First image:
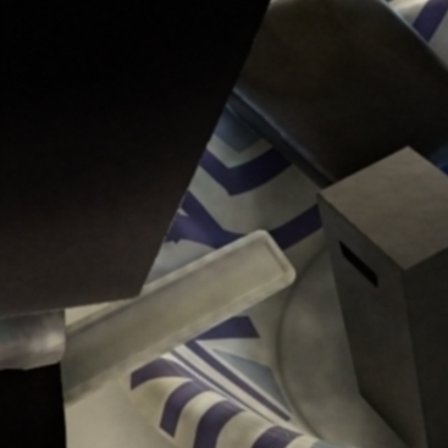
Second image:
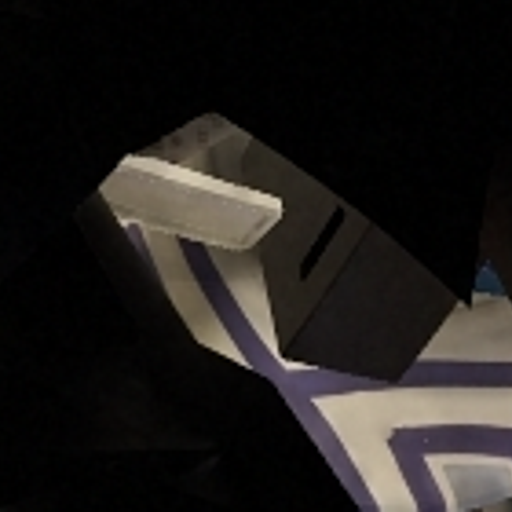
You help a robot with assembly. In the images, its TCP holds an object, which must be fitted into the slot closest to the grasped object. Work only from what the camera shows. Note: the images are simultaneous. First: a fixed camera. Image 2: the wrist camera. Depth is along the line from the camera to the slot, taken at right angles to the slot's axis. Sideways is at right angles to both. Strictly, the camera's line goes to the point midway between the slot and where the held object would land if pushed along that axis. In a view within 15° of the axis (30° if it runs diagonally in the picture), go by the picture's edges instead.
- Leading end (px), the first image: (281, 254)
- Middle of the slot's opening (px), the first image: (358, 264)
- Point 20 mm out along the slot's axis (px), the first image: (250, 322)
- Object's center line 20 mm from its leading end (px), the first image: (169, 314)
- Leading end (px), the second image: (266, 226)
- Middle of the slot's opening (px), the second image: (321, 243)
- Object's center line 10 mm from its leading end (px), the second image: (187, 202)
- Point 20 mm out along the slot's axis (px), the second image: (178, 200)
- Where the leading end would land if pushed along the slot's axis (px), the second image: (345, 249)
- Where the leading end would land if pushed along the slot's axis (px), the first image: (340, 223)
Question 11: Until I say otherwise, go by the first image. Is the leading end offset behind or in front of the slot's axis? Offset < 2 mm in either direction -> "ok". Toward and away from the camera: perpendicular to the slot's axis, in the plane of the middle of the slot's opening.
ok
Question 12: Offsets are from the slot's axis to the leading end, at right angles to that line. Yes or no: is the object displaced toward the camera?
Yes
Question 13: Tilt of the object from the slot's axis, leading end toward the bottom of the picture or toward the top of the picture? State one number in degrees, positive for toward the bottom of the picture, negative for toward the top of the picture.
-0.7
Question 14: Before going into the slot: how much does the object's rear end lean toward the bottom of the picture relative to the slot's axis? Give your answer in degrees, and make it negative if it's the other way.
0.7
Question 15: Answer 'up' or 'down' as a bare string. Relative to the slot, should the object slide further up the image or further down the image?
down
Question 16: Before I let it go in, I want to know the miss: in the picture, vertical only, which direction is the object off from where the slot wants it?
Up
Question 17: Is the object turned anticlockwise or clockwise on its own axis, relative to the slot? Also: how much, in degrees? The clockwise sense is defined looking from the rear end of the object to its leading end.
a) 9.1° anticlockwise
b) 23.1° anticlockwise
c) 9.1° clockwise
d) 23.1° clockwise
d
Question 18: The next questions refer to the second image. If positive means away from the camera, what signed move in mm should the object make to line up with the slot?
+7 mm
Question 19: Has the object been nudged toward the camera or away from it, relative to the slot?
Toward it
